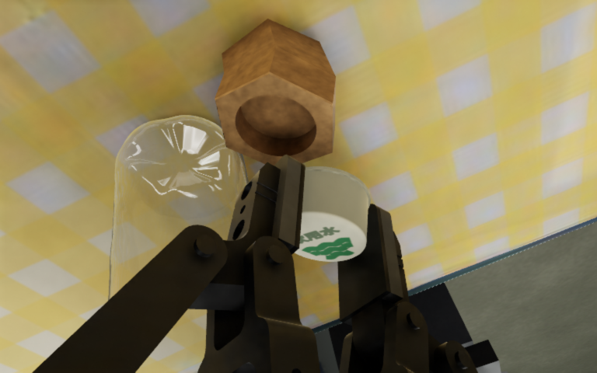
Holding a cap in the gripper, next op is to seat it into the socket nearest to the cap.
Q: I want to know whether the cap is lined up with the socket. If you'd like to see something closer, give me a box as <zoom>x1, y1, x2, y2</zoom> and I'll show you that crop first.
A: <zoom>140, 30, 450, 340</zoom>
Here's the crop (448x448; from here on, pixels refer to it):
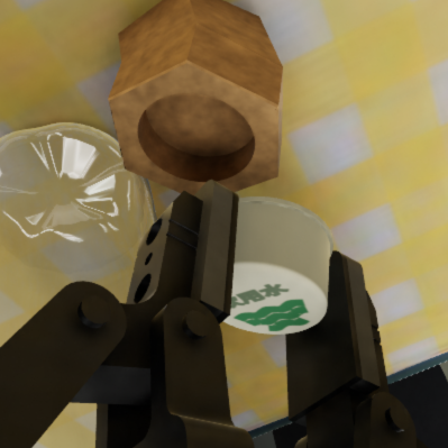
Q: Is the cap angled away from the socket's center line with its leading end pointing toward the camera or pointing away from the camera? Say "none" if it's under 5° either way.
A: none
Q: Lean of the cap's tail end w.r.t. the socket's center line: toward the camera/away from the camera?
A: Away
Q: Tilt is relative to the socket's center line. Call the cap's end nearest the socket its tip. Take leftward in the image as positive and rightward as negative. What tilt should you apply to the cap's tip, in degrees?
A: 2°
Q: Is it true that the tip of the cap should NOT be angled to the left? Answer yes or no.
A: no
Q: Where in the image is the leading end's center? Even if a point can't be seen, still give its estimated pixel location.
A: [268, 237]
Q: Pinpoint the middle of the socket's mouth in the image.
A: [196, 140]
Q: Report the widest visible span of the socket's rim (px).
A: 119
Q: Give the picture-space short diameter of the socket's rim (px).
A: 86
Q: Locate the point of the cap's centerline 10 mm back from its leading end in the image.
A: [262, 272]
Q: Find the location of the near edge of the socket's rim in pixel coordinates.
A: [200, 94]
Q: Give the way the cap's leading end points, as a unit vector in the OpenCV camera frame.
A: [0.16, -0.80, 0.58]
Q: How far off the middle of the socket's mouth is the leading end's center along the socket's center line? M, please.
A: 0.031 m
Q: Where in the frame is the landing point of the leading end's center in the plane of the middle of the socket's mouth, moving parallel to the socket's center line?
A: [277, 149]
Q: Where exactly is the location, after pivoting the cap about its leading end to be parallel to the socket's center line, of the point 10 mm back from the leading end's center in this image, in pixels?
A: [264, 270]
